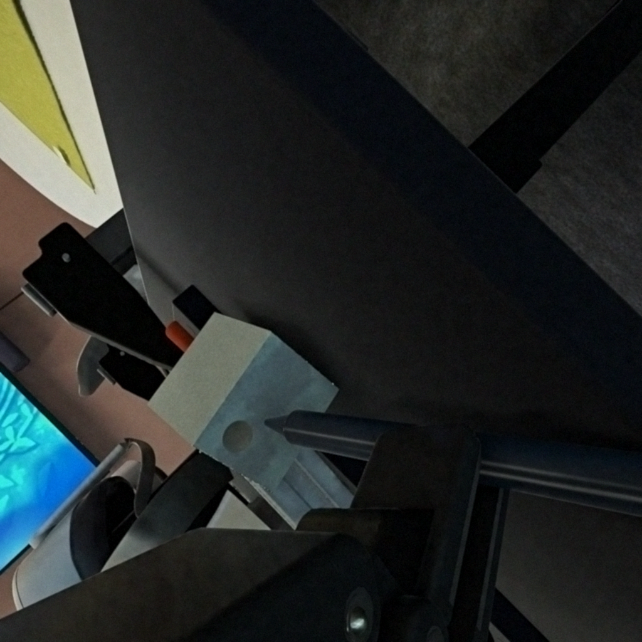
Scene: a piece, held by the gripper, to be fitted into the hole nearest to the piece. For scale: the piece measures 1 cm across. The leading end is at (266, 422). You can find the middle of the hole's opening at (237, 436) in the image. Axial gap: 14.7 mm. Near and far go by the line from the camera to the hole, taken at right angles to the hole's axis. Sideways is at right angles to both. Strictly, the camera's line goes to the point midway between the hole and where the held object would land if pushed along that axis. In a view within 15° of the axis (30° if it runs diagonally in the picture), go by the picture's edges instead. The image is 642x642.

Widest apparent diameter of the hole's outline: 35 px
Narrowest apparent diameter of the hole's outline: 28 px
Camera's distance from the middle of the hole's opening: 17.5 cm
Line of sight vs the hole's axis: 34°
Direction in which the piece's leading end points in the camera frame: [-0.69, 0.04, 0.73]
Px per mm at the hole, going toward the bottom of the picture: 3.2
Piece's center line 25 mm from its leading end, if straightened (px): (313, 451)
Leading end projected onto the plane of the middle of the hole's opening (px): (243, 408)
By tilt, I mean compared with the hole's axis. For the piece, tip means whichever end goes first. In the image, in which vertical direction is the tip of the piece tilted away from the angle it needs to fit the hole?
Down
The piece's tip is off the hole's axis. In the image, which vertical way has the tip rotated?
Down
